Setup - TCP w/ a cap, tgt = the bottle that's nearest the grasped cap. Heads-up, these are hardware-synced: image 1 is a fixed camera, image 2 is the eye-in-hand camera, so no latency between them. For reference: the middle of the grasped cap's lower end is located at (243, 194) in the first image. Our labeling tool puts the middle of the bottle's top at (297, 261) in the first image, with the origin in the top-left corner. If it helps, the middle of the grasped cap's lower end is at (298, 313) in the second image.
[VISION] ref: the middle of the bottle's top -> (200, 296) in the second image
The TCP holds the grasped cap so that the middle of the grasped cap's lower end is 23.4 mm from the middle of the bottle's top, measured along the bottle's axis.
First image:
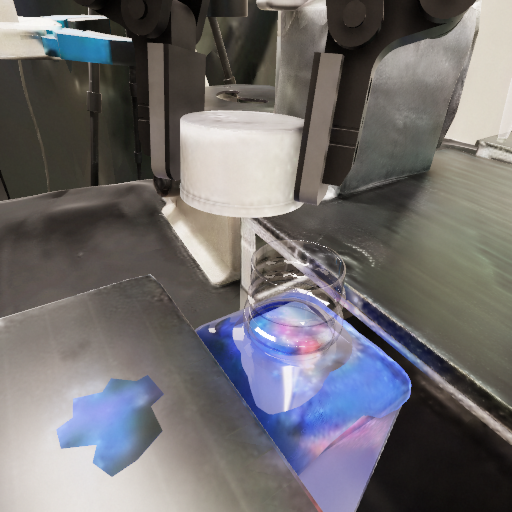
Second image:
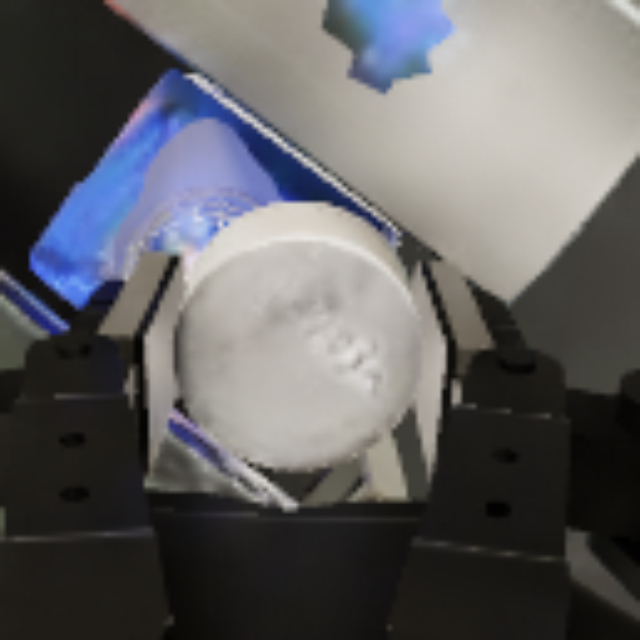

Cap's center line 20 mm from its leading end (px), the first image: (245, 130)
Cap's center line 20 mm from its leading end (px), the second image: (298, 353)
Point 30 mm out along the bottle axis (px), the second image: (180, 333)
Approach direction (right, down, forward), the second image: [0.03, -0.12, 0.99]
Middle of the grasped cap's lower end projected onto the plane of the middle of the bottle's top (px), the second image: (299, 286)
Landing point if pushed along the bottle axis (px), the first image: (242, 253)
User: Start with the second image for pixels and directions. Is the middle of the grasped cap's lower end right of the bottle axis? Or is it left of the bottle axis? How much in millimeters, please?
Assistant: Right, 20.1 mm
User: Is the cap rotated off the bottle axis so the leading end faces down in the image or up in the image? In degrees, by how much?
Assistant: Up, 5°
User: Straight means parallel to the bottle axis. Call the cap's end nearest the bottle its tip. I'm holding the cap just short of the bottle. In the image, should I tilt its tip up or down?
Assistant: Down
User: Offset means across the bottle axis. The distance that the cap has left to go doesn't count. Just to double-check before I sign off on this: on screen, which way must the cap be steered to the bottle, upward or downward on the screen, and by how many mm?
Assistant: Downward, 2.1 mm
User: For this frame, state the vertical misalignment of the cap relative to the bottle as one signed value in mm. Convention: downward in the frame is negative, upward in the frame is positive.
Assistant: +2.1 mm
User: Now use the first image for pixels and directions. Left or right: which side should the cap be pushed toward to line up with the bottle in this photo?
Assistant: right
